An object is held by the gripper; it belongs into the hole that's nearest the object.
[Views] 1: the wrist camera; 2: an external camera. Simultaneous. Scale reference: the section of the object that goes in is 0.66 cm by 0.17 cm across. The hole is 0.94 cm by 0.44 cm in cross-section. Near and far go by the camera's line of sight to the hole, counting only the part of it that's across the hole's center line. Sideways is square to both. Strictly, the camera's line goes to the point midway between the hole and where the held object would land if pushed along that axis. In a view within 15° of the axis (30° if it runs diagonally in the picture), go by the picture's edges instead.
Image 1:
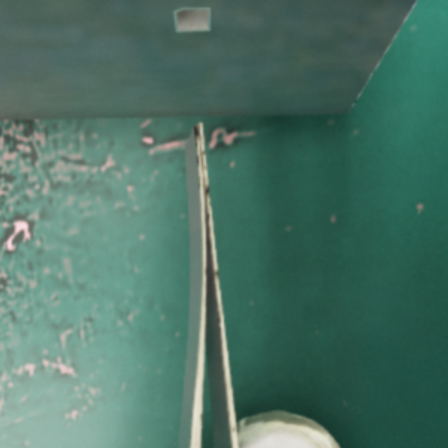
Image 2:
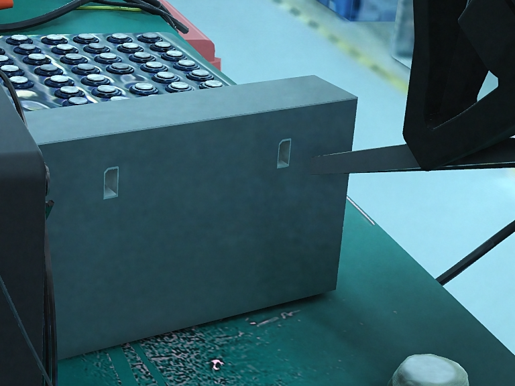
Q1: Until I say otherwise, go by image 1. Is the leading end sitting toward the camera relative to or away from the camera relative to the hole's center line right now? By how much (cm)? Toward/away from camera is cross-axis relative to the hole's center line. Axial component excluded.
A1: Toward, 0.2 cm
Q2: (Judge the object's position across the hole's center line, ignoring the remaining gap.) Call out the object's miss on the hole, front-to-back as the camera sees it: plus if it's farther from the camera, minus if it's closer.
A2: -2 mm
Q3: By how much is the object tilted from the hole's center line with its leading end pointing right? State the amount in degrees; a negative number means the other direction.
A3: -0.6
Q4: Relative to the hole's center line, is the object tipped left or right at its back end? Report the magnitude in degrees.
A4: Right, 0.6°
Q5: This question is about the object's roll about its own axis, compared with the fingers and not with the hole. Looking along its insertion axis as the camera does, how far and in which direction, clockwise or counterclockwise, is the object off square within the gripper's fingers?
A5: It's 14.4° clockwise off square in the fingers.
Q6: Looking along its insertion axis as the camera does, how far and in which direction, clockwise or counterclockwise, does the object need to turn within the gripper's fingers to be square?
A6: It needs to turn 14.4° counterclockwise in the fingers.
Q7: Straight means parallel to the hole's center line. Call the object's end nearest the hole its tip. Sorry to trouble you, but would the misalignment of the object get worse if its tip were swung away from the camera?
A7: Yes
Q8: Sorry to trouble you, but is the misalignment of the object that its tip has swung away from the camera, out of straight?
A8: Yes
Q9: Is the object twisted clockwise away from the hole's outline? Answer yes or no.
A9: Yes
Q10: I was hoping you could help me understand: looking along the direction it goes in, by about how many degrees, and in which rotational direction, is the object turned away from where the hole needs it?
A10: 14.7° clockwise
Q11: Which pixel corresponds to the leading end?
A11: [193, 134]
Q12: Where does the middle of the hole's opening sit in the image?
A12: [192, 20]
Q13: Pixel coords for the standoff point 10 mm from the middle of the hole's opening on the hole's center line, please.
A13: [193, 90]
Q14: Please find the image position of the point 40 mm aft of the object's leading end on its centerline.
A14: [202, 405]
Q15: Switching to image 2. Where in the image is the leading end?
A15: [311, 165]
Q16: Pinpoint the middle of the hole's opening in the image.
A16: [284, 153]
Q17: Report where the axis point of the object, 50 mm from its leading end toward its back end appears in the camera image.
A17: [406, 161]
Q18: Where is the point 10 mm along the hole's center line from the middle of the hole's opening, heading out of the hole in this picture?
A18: [300, 163]
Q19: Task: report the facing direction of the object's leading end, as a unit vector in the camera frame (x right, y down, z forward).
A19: [-0.54, 0.01, 0.84]
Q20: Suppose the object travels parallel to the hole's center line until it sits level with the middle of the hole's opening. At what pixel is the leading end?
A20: [284, 149]
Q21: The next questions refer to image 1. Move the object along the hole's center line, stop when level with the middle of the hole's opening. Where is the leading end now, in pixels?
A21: [191, 16]
